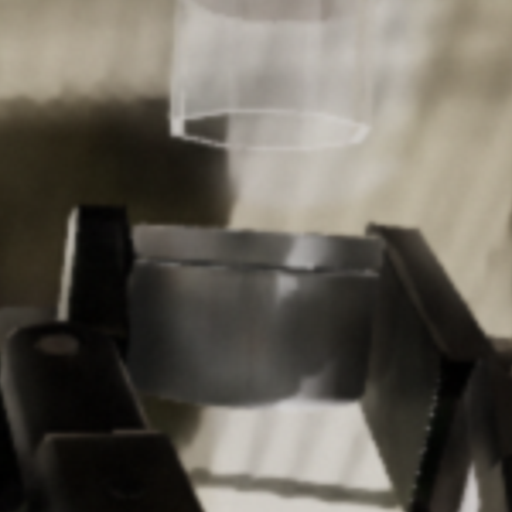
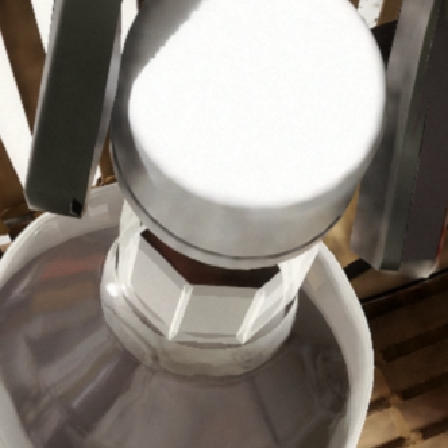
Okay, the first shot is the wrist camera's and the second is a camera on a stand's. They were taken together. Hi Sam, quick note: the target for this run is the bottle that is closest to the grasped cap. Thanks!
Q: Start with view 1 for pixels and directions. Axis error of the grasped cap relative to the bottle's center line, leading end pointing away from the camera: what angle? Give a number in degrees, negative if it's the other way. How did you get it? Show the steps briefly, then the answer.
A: If it were straight, the grasped cap would be seen about 83° from end-on
It's seen about 90° from end-on
Its rear end leans 90 - 83 = 7° farther from the camera, so its leading end points closer to the camera
Final answer: -7

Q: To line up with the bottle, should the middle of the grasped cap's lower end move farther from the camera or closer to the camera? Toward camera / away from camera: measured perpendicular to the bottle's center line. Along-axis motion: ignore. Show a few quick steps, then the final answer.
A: View 1: leading end at [256, 230], bottle at [267, 132]
View 2: leading end at [235, 144], bottle at [225, 210]
Let g be the gap along the axis, d the offset away from view 1's camera, and s the offset to the right in view 1
s ≈ -0.7 mm
In view 1 it looks 12.4 mm out along the axis: 0.98 g + 0.2 d = 12.4
In view 2 it looks 8.0 mm out along the axis: 0.46 g - 0.84 d + 0.29 s = 8.0
Solving: g = 13.2 mm, d = -2.6 mm
Final answer: farther

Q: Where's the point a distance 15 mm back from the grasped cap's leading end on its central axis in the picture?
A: [250, 349]

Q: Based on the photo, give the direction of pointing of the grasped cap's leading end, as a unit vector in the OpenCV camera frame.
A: [0.05, -1.00, -0.04]

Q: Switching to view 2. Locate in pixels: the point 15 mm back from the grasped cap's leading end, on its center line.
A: [256, 96]

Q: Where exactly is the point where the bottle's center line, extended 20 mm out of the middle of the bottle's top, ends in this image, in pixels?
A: [251, 136]

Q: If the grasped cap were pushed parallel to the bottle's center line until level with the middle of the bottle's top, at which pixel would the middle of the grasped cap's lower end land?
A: [219, 192]

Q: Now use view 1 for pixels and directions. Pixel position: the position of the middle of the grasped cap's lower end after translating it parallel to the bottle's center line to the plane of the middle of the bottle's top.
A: [262, 127]
